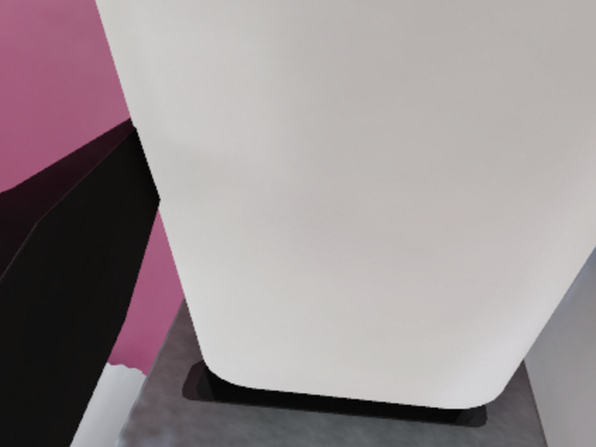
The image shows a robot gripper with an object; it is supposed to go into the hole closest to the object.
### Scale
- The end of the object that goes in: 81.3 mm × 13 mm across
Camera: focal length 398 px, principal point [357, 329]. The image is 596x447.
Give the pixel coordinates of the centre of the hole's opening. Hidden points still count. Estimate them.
[338, 391]

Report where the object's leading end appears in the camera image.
[353, 385]

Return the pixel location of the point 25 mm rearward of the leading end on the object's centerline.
[361, 332]

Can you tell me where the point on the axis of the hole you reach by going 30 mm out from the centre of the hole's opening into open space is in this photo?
[347, 326]

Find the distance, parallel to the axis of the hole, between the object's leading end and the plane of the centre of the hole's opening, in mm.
2 mm

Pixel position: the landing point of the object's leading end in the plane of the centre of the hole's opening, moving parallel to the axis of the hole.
[352, 388]

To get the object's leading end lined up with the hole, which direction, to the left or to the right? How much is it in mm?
4 mm left

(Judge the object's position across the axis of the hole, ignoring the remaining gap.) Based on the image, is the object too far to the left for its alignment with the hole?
No

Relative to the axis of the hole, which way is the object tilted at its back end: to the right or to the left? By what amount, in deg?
1° left

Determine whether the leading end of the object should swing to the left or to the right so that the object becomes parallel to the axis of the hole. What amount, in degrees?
1° left

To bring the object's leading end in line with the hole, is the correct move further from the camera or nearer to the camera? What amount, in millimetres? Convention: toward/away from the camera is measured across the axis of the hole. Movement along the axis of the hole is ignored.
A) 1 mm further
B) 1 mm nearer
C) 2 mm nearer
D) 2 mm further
C

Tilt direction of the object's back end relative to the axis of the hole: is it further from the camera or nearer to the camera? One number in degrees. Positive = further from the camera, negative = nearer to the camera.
-1
